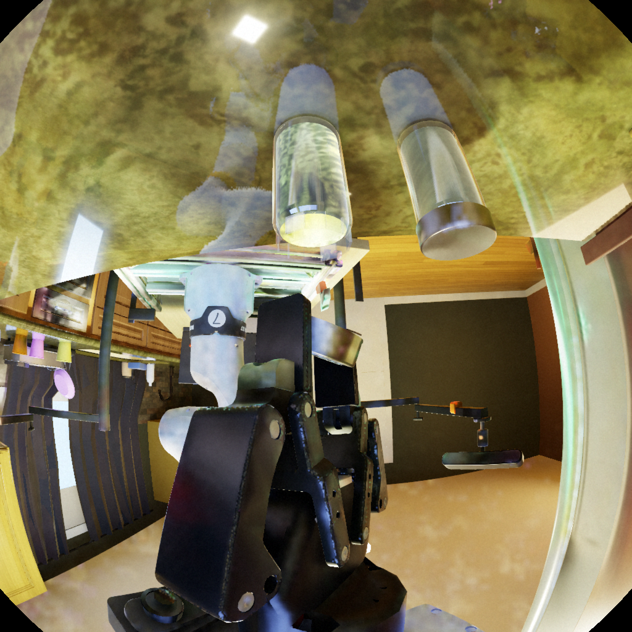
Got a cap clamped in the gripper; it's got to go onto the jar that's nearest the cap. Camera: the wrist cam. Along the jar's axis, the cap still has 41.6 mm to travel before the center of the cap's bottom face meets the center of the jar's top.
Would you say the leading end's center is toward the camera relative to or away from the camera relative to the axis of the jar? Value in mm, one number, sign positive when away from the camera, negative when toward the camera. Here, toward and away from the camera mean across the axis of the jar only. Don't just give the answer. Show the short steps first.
Leading end at (317, 325), jar at (313, 246)
Gap along the axis ≈ 41.6 mm
Pushed straight on, it lands at (313, 244)
Its miss has a component of 1.6 px toward the camera
Scale that way ≈ 0.9 px/mm
Offset = 1.6 / 0.9 = 1.8 mm
So: -1.8

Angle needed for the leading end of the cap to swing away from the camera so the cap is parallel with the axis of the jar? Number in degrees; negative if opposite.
4

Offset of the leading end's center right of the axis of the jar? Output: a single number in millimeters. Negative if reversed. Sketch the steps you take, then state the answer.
Leading end at (317, 325), jar at (313, 246)
Gap along the axis ≈ 41.6 mm
Pushed straight on, it lands at (313, 244)
Its miss has a component of 0.2 px right
Scale that way ≈ 1.96 px/mm
Offset = 0.2 / 1.96 = 0.1 mm
So: 0.1

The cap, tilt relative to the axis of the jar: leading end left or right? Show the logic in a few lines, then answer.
Leading end at (317, 325)
10 mm back along its center line: (309, 345)
If it were straight, that would be at (317, 346)
The difference has a component of 8.1 px left
At about 2.18 px/mm, that's 8.1 / 2.18 = 3.7 mm
Its rear end leans asin(3.7 / 10) = 22° that way, so its leading end points right
So: Right

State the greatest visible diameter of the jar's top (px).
76 px

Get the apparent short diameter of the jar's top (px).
35 px

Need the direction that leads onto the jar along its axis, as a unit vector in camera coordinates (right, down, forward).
[-0.04, -0.97, 0.24]

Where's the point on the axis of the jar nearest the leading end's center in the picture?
(316, 326)
